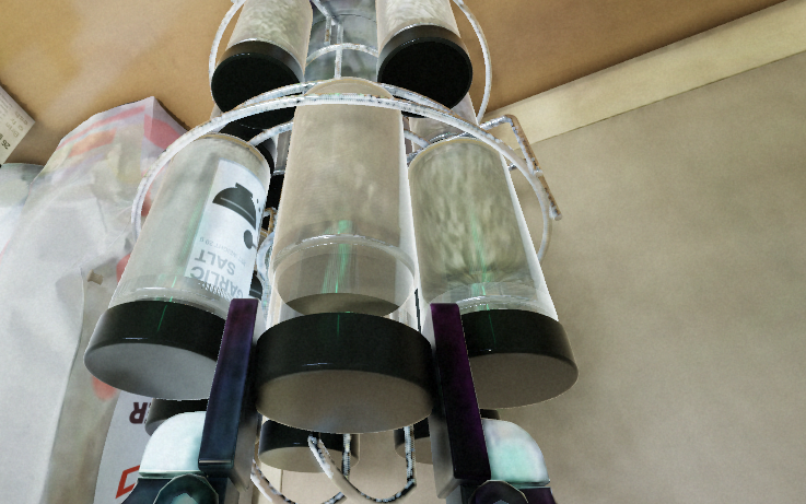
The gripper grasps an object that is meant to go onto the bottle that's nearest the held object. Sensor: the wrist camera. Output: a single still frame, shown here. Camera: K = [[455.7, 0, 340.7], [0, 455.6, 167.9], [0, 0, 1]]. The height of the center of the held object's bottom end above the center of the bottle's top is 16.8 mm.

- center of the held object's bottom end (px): (343, 354)
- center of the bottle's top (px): (343, 291)
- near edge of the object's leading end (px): (344, 311)
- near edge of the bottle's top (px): (343, 252)
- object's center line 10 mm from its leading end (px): (342, 395)
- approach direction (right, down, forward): [0.03, -0.70, 0.72]
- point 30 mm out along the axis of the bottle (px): (339, 406)
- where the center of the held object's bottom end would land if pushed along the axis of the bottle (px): (345, 296)
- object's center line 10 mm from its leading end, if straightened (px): (342, 395)
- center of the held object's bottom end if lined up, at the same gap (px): (341, 350)

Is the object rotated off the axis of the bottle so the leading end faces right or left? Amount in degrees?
0°

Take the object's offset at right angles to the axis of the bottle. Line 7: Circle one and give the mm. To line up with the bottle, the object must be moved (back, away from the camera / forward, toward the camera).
Forward, toward the camera, 2.2 mm
